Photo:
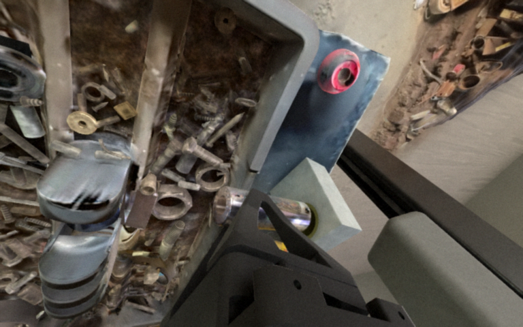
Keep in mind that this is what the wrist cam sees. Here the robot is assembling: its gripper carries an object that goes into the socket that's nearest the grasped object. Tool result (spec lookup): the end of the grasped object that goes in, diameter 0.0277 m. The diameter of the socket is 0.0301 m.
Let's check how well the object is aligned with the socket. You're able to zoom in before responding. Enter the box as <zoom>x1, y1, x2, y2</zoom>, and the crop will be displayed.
<zoom>160, 120, 340, 300</zoom>
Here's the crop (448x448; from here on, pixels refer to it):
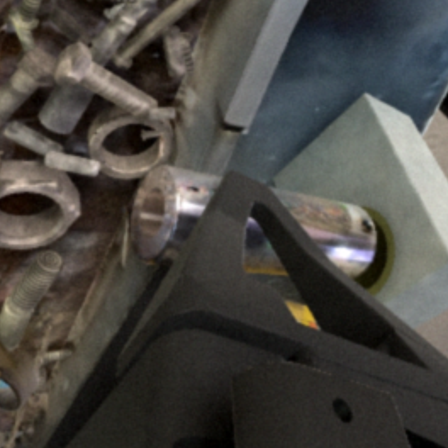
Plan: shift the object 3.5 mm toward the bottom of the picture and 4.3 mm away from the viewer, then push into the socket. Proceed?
No. Swing the object's tail end 6 deg toward the top of the picture, pivoting on its leading end. Then make that move, and push it straight in.
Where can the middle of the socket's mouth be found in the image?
(355, 253)
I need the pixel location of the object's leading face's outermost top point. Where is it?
(354, 204)
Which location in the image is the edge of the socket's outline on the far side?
(328, 245)
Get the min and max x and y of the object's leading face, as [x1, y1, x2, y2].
[322, 204, 378, 279]
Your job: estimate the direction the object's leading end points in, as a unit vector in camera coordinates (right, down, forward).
[0.78, 0.24, 0.58]
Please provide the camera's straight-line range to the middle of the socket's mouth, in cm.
20.9 cm
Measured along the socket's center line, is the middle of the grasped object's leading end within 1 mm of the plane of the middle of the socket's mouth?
no
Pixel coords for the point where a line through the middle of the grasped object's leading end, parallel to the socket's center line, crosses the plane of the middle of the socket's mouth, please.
(366, 246)
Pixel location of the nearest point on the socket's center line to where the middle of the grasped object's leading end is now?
(338, 248)
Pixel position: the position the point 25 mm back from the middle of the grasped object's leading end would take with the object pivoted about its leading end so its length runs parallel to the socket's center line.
(300, 227)
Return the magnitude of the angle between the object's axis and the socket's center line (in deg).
6
